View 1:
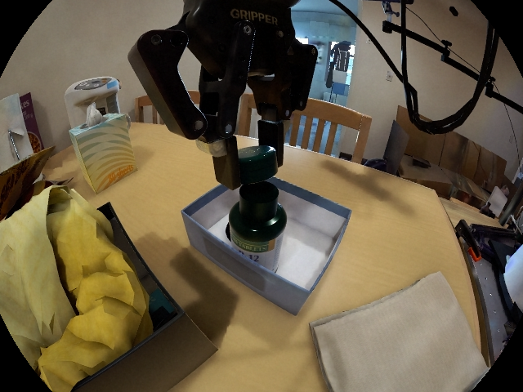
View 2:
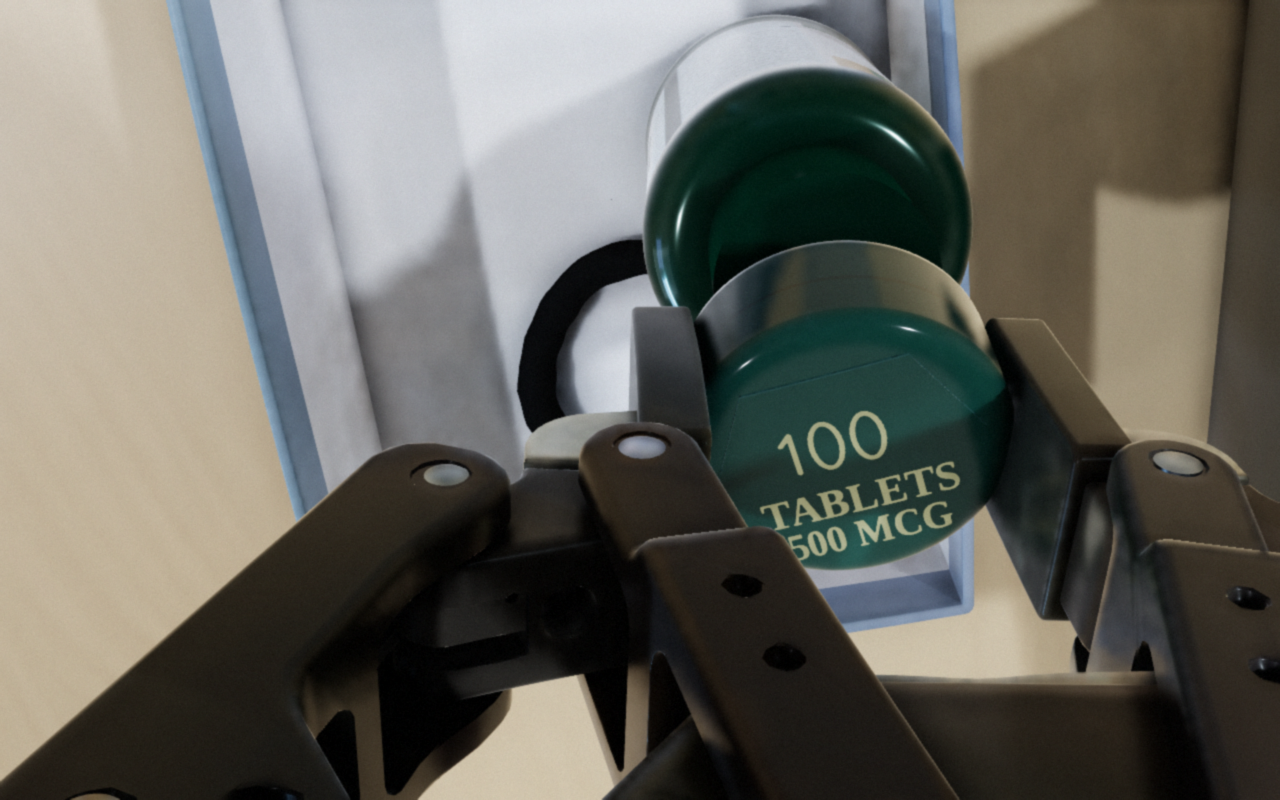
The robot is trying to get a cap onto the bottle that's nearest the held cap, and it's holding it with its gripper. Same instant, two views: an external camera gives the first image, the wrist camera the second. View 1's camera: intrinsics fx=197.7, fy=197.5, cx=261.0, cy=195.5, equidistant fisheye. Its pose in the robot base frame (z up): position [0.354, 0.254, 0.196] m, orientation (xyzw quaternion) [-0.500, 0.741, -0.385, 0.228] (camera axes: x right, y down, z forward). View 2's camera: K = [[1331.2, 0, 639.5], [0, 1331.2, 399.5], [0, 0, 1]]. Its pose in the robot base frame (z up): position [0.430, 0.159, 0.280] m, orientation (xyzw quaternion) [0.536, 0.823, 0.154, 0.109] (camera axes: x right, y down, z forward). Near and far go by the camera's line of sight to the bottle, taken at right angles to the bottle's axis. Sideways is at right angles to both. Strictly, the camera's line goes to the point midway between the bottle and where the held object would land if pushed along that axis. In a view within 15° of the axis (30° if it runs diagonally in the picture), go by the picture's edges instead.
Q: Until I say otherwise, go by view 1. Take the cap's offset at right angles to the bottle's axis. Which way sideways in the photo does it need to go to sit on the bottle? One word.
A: right

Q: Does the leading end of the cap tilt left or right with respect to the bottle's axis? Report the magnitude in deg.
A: 11° right

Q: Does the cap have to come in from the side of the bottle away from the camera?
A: Yes

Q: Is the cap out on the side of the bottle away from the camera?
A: Yes

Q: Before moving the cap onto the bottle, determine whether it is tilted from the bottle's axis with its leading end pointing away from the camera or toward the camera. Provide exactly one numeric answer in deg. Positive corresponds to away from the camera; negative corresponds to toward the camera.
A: -10

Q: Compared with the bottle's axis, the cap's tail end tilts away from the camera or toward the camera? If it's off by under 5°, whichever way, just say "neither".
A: away
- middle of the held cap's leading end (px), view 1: (252, 173)
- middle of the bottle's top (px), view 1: (259, 191)
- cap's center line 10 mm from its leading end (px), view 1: (250, 161)
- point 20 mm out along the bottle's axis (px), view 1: (260, 168)
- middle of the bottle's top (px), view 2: (827, 285)
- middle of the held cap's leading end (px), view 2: (832, 370)
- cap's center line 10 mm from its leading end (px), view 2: (841, 417)
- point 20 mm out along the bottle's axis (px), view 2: (846, 333)
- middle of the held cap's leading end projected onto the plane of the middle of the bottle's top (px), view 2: (821, 340)
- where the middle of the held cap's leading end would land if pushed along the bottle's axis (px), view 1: (252, 186)

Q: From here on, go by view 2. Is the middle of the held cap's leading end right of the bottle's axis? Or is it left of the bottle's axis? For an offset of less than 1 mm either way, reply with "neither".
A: left

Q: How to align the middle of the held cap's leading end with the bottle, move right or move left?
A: right
